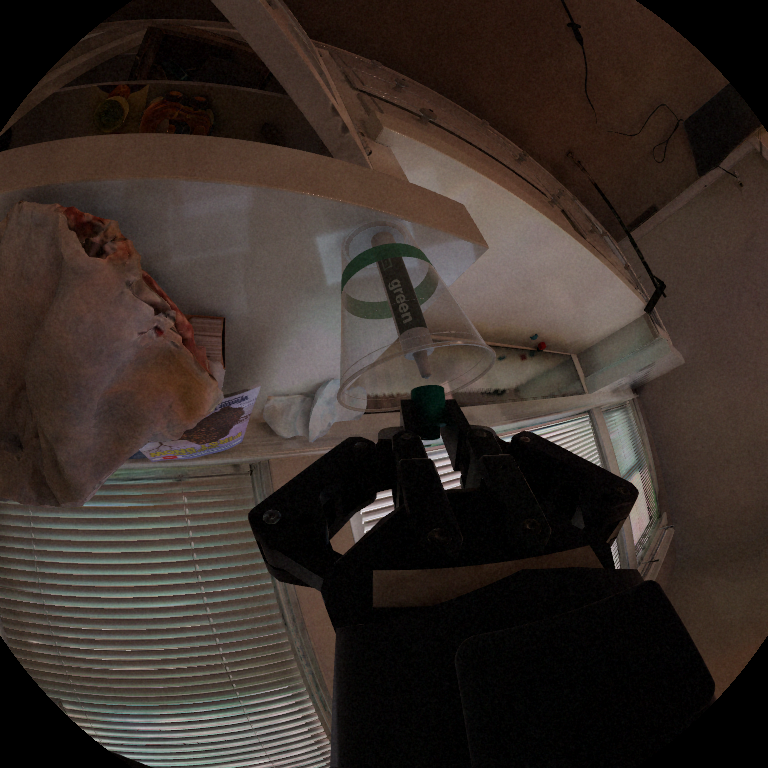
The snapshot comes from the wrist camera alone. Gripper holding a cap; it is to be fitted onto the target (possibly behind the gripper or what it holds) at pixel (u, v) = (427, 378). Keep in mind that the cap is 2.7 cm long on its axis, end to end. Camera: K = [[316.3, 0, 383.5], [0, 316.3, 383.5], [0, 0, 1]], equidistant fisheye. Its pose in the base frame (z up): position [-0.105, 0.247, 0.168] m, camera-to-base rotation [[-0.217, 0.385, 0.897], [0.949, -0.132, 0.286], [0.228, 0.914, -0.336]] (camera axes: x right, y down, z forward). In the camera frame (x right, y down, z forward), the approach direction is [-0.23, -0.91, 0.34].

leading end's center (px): (427, 389)
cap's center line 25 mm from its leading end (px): (429, 435)
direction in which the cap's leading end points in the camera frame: [-0.02, -0.95, 0.31]
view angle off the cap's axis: 73°
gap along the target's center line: 6.2 mm
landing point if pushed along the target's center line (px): (424, 378)
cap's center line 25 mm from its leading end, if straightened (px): (439, 433)

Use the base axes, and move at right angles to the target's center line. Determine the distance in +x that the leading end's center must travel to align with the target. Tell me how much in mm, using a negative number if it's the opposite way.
-0.5

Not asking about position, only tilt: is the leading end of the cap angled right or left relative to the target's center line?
right

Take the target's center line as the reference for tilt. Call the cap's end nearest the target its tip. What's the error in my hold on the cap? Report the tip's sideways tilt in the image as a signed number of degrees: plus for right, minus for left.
12°

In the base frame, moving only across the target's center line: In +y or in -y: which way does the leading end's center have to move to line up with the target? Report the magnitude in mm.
+y, 1.8 mm

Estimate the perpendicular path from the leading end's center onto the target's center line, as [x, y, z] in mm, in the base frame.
[-0.5, 1.8, 0.0]

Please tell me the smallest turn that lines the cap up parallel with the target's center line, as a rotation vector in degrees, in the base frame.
[-12, -5, 0]
